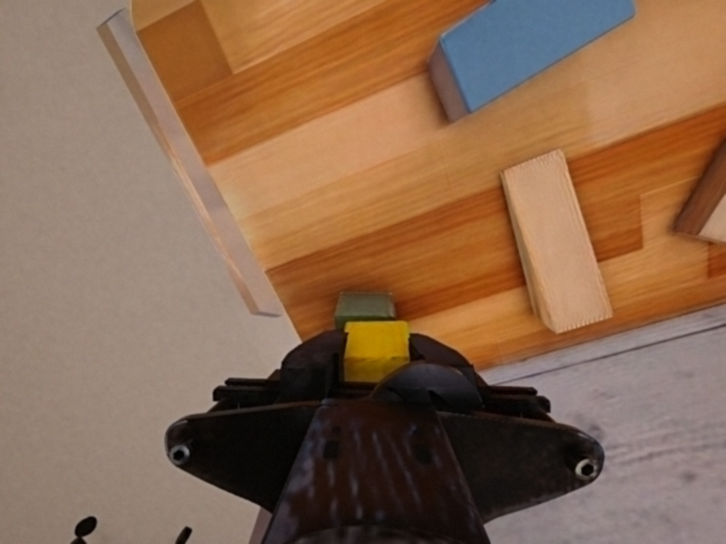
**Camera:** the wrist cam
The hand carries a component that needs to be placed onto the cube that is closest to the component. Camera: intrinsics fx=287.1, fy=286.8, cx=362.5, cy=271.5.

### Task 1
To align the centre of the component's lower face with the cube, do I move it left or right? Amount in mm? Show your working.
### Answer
Leading end at [377, 346], cube at [365, 341]
Gap along the axis ≈ 4.7 mm
Pushed straight on, it lands at [376, 340]
Its miss has a component of 11.8 px right
Scale that way ≈ 1.98 px/mm
Offset = 11.8 / 1.98 = 6.0 mm
Answer: left, 6.0 mm

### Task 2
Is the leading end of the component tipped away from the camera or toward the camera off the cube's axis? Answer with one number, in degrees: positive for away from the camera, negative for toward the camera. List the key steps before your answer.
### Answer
If it were straight, the component would be seen about 34° from end-on
It's seen about 35° from end-on
Its rear end leans 35 - 34 = 1° away from the camera, so its leading end points toward the camera
Answer: -1

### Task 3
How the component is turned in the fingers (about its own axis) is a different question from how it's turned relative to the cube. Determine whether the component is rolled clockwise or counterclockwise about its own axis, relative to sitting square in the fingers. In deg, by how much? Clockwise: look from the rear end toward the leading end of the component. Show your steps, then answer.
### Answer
Across its leading end, its midline runs from [347, 346] to [406, 345]
Square in the fingers, that would run from [347, 345] to [406, 346]
So it's rolled about 2° counterclockwise
Answer: counterclockwise, 2°

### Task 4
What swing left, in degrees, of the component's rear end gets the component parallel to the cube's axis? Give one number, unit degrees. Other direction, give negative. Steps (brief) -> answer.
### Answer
Leading end at [377, 346]
20 mm back along its center line: [377, 374]
If it were straight, that would be at [377, 373]
The difference has a component of 0.7 px left
At about 2.37 px/mm, that's 0.7 / 2.37 = 0.3 mm
Its rear end leans asin(0.3 / 20) = 1° that way, so its leading end points right
Answer: -1

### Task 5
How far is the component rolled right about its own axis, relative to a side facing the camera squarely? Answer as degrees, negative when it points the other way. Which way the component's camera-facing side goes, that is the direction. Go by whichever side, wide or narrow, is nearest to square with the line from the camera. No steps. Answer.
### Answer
-2
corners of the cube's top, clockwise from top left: [333, 315], [395, 315], [394, 365], [336, 365]
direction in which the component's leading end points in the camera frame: [0.04, -0.35, 0.94]
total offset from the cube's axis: 6.0 mm
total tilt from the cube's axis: 1°
